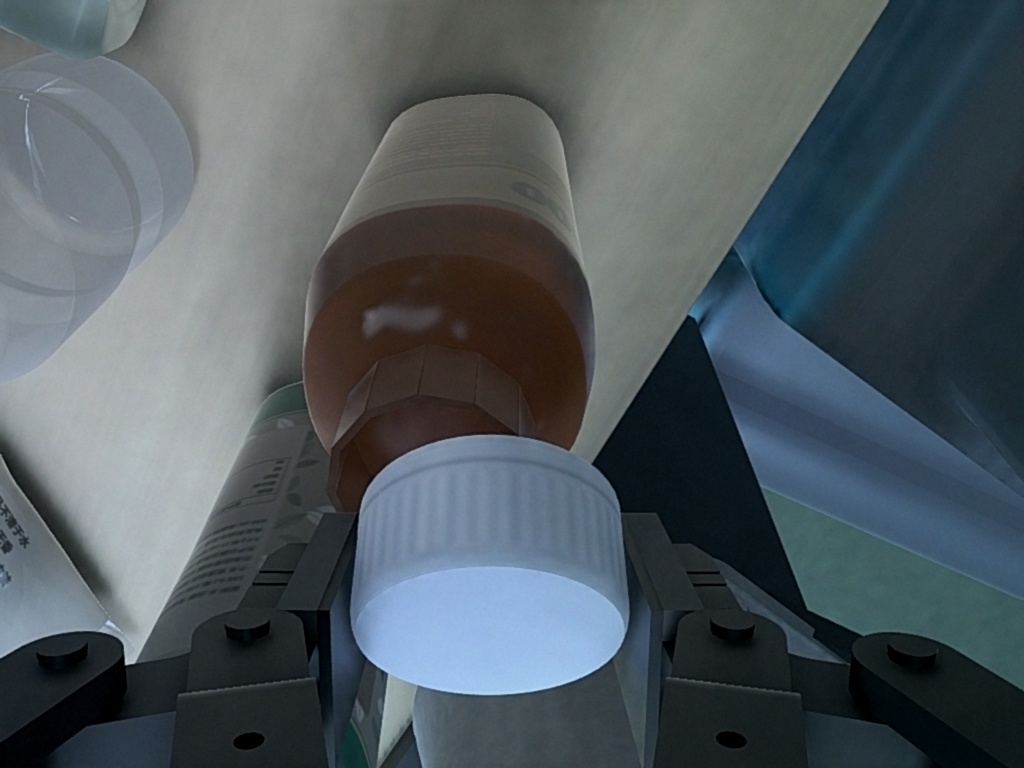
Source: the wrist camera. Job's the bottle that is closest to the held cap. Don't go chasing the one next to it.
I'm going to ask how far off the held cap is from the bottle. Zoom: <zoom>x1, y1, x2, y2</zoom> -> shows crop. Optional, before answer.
<zoom>240, 250, 750, 760</zoom>
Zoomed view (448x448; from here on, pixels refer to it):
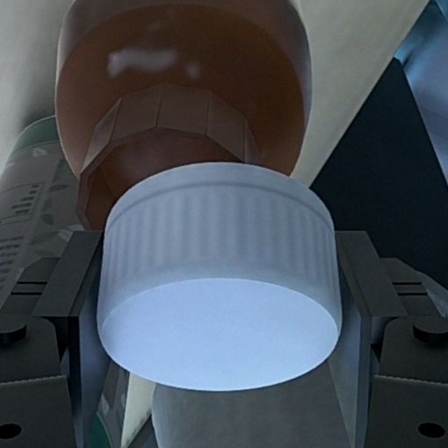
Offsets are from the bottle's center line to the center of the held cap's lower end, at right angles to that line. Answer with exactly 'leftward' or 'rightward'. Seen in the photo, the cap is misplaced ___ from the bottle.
rightward
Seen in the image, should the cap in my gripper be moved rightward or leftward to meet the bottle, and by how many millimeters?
Leftward, 9 mm
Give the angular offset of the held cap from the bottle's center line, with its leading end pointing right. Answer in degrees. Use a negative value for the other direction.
-3
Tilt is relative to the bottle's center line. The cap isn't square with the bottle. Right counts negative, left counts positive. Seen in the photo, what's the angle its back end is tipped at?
-3°
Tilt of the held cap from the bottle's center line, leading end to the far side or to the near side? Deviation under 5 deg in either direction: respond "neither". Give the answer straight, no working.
Near side
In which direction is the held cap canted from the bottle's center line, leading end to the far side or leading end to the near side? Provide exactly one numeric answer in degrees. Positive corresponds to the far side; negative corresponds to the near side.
-20
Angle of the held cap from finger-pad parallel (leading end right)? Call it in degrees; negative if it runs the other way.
0
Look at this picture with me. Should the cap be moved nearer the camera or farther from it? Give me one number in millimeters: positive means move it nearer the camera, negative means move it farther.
-1 mm
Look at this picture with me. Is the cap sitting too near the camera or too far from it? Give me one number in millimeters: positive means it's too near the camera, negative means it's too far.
+1 mm
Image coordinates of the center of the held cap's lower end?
[220, 228]
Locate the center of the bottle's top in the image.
[167, 207]
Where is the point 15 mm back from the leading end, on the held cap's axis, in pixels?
[219, 306]
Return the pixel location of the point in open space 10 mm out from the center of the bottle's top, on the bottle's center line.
[163, 241]
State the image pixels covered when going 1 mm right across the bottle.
5.6
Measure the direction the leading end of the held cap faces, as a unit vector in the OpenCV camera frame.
[-0.01, -0.75, 0.67]
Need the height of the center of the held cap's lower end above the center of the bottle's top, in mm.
7
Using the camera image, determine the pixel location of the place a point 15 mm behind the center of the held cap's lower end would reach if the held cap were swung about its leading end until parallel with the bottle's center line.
[217, 284]
